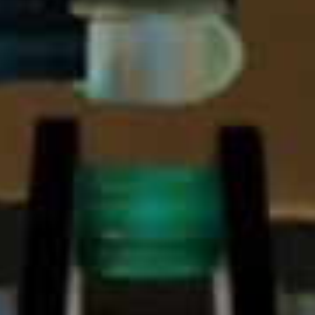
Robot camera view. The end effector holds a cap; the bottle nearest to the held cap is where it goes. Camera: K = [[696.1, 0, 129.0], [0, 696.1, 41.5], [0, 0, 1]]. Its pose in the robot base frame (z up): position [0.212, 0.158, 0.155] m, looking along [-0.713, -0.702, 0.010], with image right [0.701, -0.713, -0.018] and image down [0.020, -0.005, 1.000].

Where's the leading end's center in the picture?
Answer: (147, 165)
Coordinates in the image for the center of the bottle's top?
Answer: (146, 97)
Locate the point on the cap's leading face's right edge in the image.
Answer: (223, 166)
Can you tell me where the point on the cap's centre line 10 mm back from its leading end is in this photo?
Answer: (146, 225)
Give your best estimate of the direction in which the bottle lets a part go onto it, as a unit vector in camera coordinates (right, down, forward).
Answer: [0.02, -1.00, -0.01]
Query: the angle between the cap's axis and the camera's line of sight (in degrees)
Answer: 89.3
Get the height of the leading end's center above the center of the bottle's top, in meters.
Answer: 0.0116
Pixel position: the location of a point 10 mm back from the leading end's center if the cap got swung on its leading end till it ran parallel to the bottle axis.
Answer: (146, 223)
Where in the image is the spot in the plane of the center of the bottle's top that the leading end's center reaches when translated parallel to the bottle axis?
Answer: (148, 97)
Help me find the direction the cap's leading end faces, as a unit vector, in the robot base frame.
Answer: [-0.14, -0.14, -0.98]
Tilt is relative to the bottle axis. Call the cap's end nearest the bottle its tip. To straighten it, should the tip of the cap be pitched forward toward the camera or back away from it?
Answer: The tip should be pitched forward toward the camera.
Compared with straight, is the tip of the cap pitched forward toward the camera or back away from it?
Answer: The tip is pitched back away from the camera.
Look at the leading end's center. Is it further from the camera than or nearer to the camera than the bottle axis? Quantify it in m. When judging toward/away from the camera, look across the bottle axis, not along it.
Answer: Unclear from this view: somewhere between 0.0070 m nearer and 0.0200 m further. I'd look again from closer, or from another side.
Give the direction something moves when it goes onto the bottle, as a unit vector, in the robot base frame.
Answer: [0.00, 0.00, -1.00]
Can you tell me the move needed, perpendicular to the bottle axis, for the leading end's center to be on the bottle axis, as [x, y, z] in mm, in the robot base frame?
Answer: [-0.3, 0.3, 0.0]
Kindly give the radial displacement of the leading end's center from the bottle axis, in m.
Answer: 0.0004
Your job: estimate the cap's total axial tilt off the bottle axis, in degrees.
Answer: 11.3
